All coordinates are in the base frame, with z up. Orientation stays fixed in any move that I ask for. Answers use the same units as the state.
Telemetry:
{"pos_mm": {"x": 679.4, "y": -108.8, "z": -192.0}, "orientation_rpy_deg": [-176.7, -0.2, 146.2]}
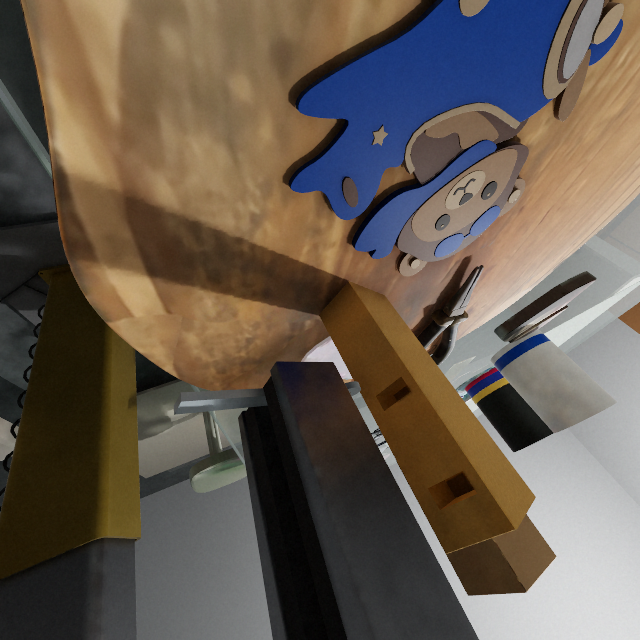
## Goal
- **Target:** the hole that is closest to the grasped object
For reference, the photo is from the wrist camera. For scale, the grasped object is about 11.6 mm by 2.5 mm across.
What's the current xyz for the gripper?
{"x": 679.4, "y": -108.8, "z": -192.0}
